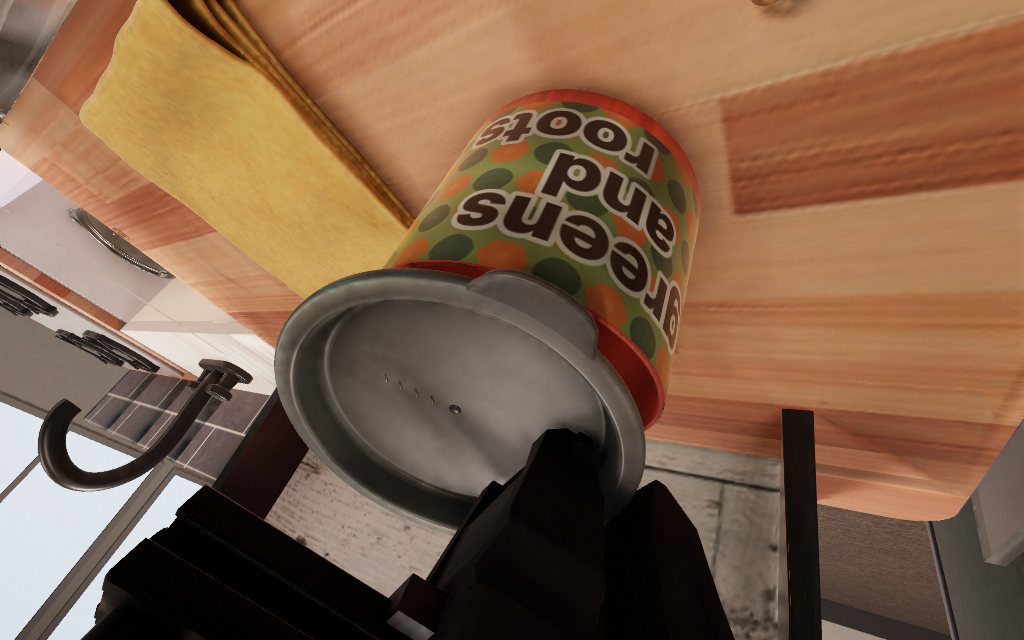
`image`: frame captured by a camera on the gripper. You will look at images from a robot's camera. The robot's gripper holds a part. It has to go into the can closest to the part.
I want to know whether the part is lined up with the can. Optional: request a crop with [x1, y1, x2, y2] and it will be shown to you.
[150, 40, 750, 640]
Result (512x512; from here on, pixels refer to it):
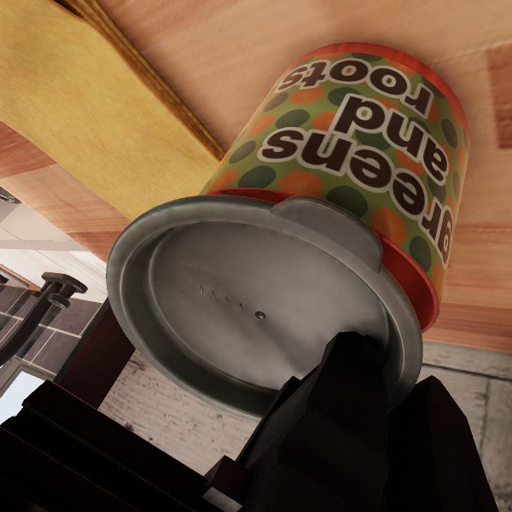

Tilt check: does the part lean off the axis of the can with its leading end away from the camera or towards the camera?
Away

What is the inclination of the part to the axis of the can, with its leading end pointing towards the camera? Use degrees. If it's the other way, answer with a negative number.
-21

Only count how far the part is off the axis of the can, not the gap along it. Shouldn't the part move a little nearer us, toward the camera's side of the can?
No

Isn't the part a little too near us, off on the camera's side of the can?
Yes

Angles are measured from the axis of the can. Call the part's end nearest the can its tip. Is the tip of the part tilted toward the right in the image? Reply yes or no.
no

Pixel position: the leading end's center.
(264, 317)

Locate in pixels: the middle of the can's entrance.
(303, 281)

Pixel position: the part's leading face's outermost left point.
(147, 268)

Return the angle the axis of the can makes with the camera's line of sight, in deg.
65 deg

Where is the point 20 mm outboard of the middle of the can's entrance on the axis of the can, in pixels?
(270, 359)

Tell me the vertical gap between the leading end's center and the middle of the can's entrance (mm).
13.0 mm

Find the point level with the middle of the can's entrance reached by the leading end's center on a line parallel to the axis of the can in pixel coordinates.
(287, 269)

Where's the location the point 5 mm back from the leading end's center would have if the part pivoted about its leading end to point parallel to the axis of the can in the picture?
(255, 338)

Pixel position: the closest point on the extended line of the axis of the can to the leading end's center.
(282, 329)
